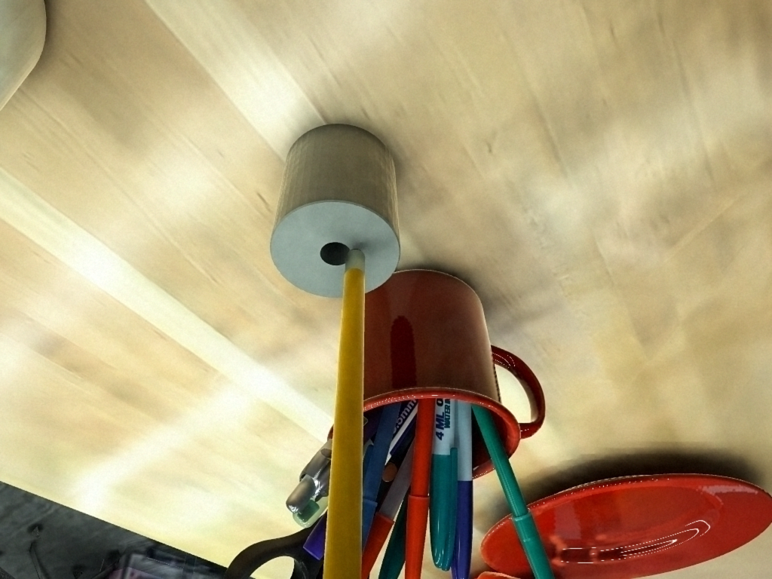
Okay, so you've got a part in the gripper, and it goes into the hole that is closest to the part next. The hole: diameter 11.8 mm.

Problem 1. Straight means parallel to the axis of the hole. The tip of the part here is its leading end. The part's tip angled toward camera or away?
away
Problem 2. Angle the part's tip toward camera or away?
toward
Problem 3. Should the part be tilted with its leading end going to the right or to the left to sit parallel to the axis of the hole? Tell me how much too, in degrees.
left, 1°
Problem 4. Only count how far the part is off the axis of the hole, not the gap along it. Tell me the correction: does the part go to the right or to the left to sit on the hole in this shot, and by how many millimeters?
To the left, 7.4 millimeters
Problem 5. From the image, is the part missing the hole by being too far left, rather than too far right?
No
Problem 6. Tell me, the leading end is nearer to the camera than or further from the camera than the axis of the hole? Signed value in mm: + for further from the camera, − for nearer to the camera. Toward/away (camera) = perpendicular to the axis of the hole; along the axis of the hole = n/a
-2.9
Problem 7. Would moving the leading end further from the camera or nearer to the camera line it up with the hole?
further
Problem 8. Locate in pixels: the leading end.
(355, 255)
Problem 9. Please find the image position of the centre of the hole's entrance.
(335, 254)
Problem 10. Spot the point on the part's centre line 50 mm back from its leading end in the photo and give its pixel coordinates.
(351, 341)
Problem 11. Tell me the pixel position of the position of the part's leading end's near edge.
(355, 247)
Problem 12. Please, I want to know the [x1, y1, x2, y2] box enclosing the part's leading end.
[347, 247, 363, 262]
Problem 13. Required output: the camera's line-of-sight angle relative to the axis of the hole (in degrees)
42°
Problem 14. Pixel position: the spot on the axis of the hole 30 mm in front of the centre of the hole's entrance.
(332, 313)
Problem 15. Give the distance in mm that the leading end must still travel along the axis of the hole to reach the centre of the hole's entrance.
3.3 mm
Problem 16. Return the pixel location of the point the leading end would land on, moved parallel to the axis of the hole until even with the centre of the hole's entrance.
(355, 249)
